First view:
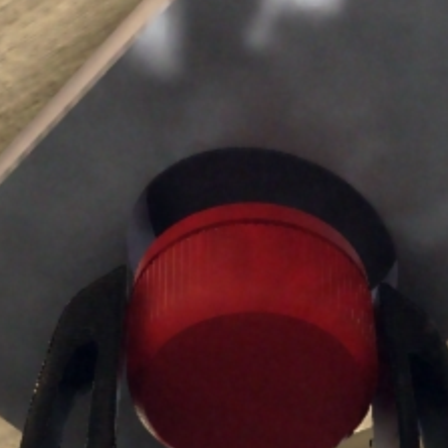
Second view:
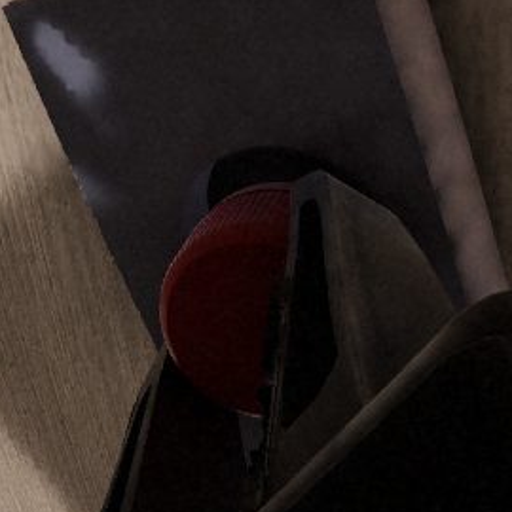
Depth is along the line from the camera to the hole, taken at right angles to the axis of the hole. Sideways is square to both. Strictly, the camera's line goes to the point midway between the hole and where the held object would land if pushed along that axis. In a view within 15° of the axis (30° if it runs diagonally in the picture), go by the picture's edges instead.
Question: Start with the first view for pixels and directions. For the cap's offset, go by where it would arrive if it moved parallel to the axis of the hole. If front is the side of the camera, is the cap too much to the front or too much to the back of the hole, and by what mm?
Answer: Too much to the back, 1.8 mm.

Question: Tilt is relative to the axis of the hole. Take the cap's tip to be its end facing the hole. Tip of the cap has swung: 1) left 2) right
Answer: 1
